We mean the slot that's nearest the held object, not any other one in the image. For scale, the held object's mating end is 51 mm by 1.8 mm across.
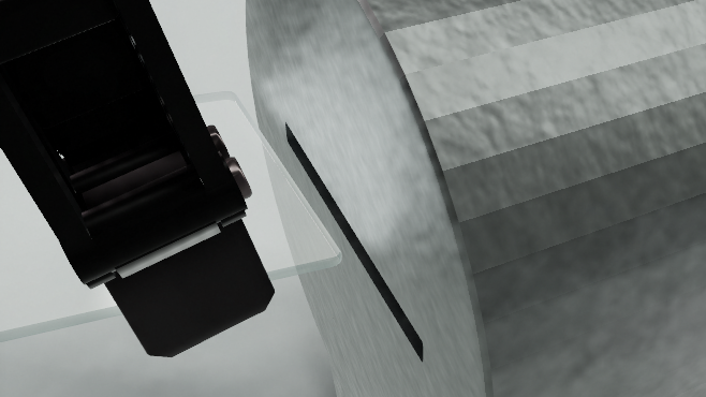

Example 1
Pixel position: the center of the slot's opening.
(347, 230)

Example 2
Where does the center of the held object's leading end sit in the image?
(284, 168)

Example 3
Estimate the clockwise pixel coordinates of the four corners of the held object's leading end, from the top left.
(235, 89), (344, 254), (343, 264), (235, 98)

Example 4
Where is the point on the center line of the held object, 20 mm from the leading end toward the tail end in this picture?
(158, 190)

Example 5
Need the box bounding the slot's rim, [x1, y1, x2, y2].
[285, 120, 423, 364]

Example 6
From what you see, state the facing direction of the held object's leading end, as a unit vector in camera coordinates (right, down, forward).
[0.84, -0.17, 0.51]

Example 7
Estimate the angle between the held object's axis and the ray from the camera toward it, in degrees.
73 degrees

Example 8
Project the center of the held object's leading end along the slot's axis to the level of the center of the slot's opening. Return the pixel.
(299, 164)

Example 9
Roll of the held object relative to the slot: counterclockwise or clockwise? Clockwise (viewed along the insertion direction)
counterclockwise

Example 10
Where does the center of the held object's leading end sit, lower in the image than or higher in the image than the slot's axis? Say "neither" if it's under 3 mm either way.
higher

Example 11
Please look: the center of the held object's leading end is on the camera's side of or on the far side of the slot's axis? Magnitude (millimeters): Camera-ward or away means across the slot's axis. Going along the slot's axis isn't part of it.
far side, 17 mm

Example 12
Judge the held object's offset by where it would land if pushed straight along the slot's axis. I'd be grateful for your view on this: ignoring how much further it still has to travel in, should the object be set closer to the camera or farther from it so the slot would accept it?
closer

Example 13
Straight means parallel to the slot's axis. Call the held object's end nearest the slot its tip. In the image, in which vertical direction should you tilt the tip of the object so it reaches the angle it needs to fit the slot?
Up

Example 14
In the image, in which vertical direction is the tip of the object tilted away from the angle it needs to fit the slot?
Down

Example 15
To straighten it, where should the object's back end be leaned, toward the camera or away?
It should be leaned away from the camera.

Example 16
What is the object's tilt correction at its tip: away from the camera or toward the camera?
The tip needs 5° toward the camera.
